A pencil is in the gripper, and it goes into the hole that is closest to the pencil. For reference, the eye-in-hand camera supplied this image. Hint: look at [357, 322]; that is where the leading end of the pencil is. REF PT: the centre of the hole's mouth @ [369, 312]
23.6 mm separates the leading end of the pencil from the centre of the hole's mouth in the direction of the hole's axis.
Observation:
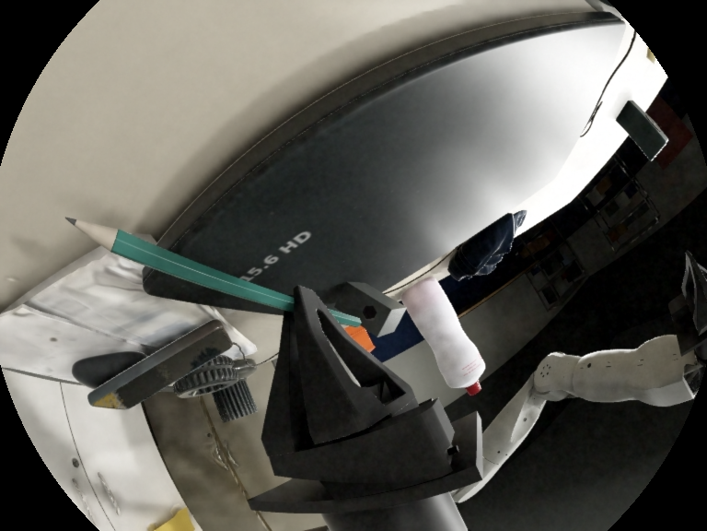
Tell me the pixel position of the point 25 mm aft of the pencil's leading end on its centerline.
[340, 318]
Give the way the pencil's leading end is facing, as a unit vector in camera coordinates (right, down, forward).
[0.46, 0.31, 0.83]
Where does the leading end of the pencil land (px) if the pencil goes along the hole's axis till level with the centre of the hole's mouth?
[371, 320]
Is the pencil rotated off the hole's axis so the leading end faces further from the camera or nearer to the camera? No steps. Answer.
Further
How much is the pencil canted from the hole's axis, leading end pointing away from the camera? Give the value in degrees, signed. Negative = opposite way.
5
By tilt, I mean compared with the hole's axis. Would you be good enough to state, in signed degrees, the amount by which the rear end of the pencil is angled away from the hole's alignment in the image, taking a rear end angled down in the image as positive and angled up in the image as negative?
-11°
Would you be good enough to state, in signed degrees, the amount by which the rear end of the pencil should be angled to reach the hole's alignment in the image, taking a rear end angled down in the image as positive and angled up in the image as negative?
+11°
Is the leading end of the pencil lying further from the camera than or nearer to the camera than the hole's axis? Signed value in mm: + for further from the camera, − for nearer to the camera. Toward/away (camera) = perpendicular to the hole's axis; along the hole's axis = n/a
-1.1
